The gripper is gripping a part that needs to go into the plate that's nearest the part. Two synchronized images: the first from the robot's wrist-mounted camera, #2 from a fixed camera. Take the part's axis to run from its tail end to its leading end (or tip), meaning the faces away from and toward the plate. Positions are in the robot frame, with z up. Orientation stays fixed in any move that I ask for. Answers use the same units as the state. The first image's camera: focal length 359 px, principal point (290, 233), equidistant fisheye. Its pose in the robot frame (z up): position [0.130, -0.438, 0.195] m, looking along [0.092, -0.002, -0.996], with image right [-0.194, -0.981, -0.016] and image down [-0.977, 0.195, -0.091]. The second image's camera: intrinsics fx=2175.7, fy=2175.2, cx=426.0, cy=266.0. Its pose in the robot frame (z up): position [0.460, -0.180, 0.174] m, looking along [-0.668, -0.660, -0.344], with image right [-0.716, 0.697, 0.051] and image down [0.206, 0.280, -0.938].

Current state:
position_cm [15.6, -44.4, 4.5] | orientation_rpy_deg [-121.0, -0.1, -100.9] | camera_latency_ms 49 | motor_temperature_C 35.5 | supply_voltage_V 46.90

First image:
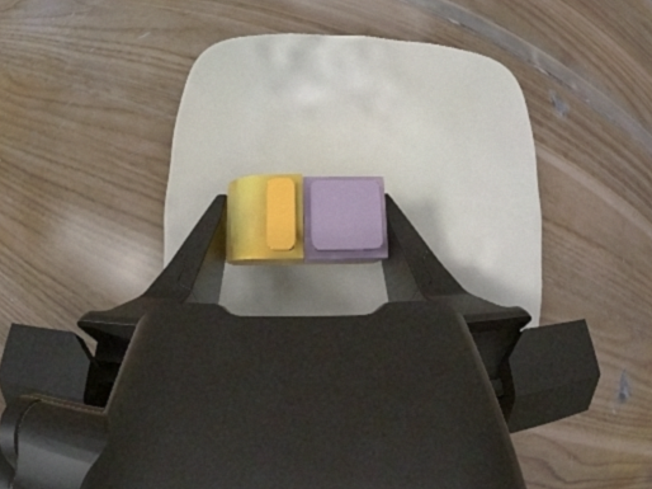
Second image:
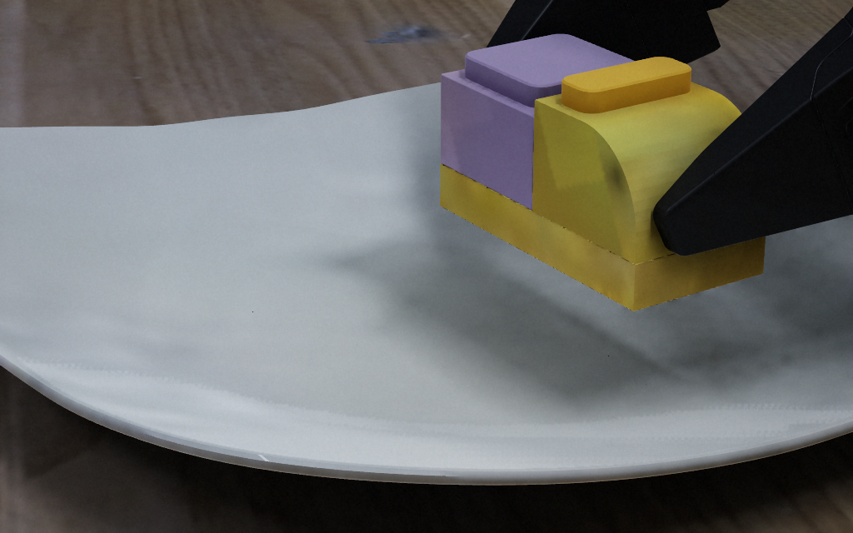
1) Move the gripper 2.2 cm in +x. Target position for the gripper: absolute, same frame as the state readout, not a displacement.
[17.8, -44.4, 4.5]
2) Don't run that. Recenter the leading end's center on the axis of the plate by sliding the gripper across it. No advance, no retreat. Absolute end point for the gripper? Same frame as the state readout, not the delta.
[15.8, -48.0, 4.5]
